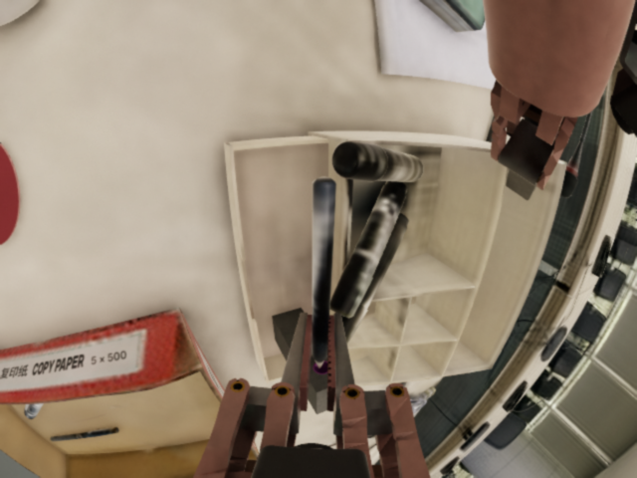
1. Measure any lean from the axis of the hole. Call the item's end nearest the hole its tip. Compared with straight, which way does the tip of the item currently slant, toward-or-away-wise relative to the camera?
Away from the camera
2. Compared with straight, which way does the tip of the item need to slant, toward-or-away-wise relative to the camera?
Toward the camera
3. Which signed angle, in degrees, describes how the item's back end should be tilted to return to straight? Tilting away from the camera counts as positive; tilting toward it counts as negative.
+8.9°
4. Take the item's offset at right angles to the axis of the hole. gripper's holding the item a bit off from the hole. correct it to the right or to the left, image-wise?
to the right
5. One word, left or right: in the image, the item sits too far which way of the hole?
left
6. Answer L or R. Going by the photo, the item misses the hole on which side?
L
